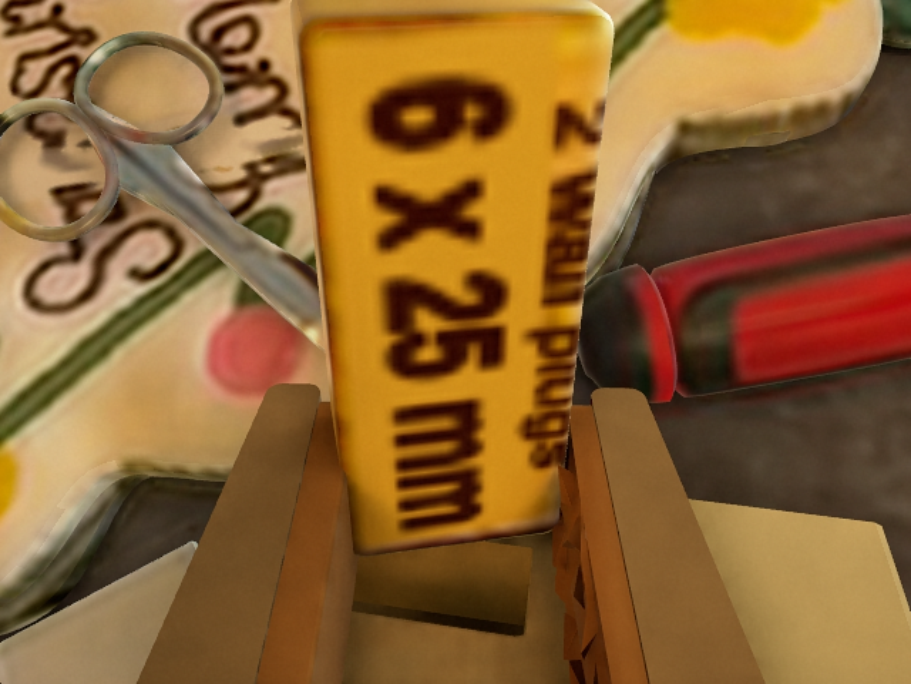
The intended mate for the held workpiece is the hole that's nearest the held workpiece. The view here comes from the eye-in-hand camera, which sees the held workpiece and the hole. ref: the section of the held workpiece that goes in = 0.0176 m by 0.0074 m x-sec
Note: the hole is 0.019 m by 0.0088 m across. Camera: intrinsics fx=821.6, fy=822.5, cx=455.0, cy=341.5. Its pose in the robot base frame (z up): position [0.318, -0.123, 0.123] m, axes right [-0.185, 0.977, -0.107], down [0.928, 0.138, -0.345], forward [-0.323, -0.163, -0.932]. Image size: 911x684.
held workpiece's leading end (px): (447, 516)
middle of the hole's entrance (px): (416, 574)
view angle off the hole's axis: 37.8°
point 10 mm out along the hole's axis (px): (414, 490)
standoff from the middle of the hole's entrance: 3.2 mm
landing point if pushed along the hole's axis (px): (447, 541)
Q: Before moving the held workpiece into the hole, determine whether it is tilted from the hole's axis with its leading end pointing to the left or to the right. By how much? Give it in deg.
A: left, 0.2°
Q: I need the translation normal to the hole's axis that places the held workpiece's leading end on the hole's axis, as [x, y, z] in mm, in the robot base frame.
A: [3.3, -1.7, 2.2]
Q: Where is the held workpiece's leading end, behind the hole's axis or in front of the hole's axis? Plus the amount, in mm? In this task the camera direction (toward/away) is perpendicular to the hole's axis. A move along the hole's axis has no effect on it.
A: behind, 3.5 mm
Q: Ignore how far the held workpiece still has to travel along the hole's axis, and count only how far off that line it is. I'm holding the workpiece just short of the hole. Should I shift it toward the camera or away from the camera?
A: I should shift it toward the camera.
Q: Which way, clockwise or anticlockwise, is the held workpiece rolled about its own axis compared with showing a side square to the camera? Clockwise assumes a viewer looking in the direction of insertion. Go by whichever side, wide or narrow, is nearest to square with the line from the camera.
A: anticlockwise
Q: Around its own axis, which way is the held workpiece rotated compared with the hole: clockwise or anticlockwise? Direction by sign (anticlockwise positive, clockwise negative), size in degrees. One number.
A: 19.8
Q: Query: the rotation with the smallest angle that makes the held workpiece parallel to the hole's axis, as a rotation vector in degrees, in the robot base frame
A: [0, 0, 0]
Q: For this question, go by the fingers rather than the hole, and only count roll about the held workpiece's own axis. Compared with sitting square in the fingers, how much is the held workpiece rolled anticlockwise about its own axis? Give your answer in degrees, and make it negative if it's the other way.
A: 11.1
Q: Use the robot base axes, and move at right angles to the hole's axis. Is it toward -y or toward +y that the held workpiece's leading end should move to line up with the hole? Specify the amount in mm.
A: -y, 1.7 mm
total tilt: 0.5°
